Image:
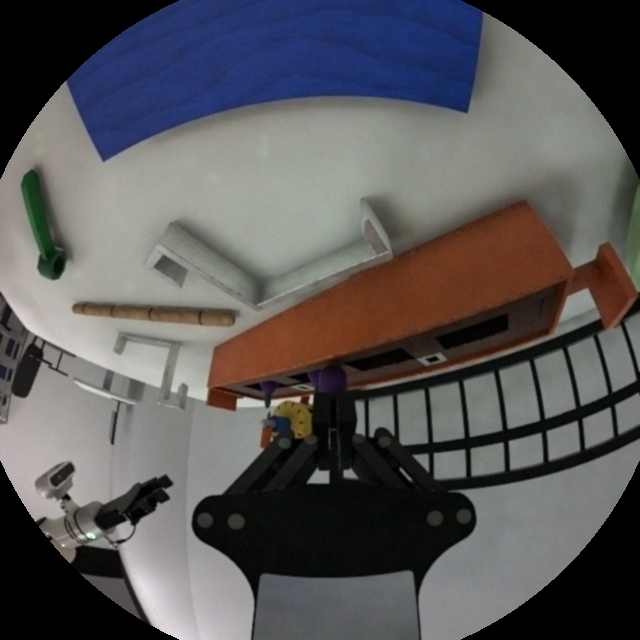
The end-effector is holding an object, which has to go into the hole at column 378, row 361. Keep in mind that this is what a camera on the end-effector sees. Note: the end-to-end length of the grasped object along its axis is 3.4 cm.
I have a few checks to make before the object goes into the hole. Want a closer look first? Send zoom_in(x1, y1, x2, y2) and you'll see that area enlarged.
zoom_in(210, 290, 460, 540)
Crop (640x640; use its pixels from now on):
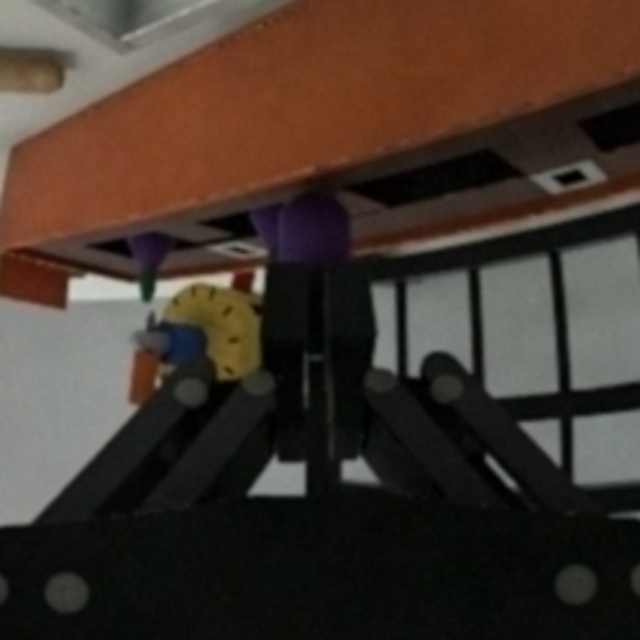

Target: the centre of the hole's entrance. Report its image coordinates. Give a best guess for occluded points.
(431, 183)

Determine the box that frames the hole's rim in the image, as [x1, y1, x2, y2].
[332, 147, 528, 211]

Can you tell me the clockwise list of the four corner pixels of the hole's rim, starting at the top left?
(332, 189), (488, 147), (528, 176), (387, 211)

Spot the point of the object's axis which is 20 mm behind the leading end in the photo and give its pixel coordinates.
(315, 290)

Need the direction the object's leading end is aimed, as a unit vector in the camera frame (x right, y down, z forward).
[0.02, -0.76, 0.65]

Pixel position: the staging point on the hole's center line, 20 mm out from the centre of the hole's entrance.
(437, 275)

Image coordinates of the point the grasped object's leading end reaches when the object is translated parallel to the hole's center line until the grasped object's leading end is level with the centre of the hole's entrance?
(314, 187)

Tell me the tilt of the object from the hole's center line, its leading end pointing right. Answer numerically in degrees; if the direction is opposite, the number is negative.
-2

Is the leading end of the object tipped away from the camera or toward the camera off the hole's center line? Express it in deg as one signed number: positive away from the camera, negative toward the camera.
12

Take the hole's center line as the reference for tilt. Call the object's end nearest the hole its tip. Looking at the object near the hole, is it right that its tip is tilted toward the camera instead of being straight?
No
